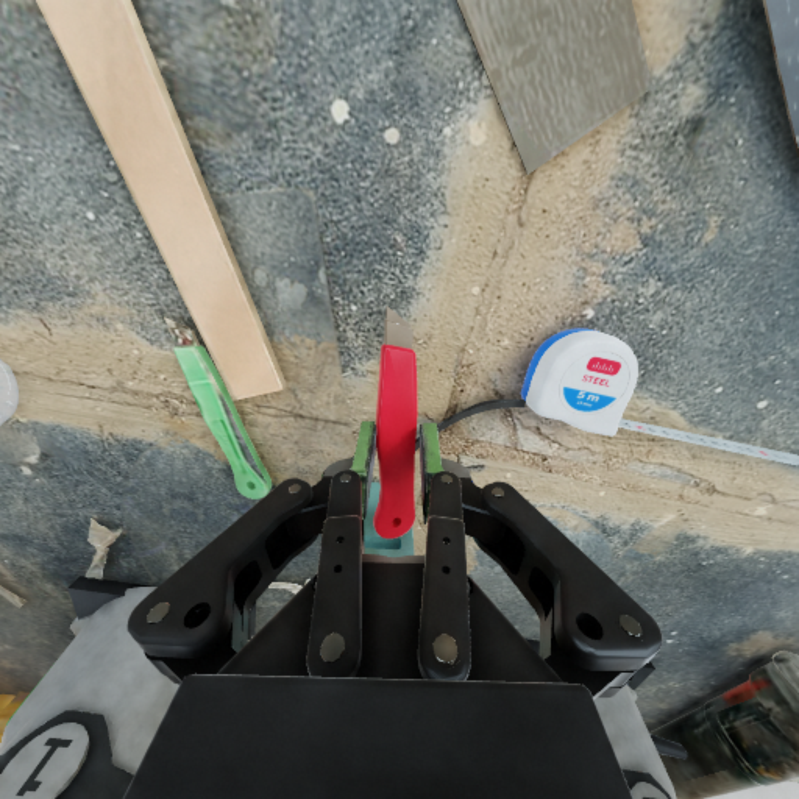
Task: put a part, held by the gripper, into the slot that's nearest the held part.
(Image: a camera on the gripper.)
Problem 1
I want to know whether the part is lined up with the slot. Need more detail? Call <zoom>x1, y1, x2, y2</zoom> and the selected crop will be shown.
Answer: <zoom>290, 340, 510, 560</zoom>
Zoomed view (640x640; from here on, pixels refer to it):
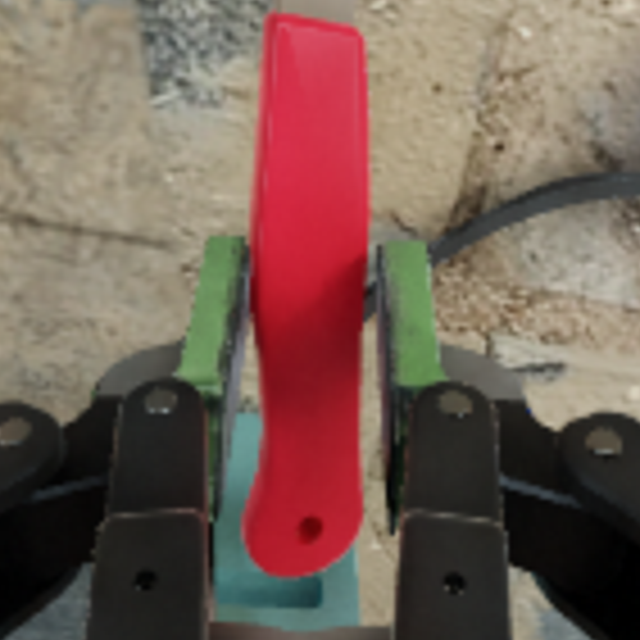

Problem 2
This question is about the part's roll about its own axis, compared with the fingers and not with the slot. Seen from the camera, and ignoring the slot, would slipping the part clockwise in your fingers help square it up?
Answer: Yes

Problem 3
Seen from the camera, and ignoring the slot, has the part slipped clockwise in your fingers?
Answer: No

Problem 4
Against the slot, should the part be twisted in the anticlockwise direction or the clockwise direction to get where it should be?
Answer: clockwise

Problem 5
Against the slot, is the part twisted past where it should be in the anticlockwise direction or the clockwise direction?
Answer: anticlockwise

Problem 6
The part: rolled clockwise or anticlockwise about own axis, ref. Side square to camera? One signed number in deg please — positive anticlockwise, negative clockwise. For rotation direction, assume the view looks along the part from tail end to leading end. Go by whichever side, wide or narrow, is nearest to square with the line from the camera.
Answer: +19

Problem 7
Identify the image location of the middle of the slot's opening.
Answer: [261, 588]

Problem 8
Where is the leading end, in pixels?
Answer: [301, 565]

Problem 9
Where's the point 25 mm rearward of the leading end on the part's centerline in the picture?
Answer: [303, 476]

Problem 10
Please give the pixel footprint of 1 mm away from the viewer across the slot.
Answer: 3.8

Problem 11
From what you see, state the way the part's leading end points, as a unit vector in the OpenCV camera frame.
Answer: [-0.02, 0.92, 0.40]

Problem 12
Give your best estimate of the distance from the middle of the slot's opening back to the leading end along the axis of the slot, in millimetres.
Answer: 7.6

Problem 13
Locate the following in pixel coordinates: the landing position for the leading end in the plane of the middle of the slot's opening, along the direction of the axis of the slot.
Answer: [299, 590]

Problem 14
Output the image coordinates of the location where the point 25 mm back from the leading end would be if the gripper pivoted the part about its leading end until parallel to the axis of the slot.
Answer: [311, 476]
